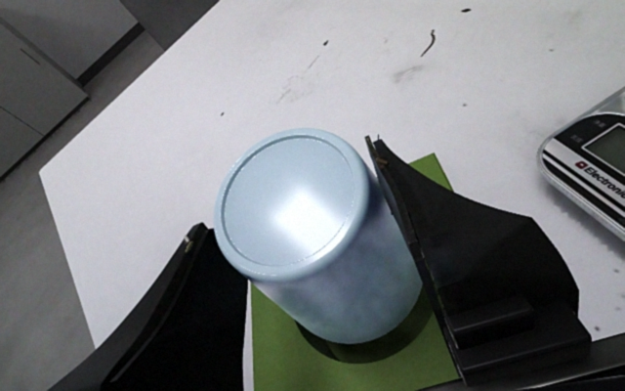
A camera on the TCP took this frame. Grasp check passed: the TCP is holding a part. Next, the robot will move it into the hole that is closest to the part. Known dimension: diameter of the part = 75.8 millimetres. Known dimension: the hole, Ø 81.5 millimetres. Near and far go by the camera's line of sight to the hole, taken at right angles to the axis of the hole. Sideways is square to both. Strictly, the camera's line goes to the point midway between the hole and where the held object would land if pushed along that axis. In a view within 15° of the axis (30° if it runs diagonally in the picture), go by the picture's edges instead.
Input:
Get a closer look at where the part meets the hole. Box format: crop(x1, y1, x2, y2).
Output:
crop(200, 81, 510, 391)
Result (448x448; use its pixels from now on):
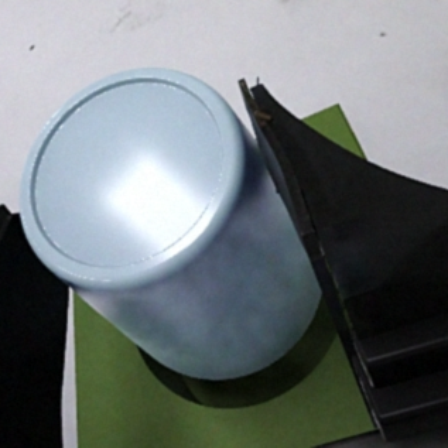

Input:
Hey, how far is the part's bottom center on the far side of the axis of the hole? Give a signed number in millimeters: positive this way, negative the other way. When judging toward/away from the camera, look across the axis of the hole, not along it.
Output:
5.7

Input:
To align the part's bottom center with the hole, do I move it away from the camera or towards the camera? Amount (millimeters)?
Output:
towards, 5.7 mm

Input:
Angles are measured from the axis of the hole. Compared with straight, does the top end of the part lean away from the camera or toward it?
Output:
toward

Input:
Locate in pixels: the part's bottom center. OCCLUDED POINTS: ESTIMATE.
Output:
(214, 264)

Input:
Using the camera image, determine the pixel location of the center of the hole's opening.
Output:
(229, 284)

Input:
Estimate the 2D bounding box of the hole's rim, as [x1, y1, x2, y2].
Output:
[130, 186, 346, 408]

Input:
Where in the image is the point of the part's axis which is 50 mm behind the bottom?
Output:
(167, 214)

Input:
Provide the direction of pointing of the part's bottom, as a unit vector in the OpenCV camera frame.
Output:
[0.34, 0.43, 0.84]

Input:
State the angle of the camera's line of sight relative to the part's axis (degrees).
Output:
21.8°

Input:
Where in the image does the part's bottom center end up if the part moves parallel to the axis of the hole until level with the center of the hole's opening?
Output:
(221, 272)
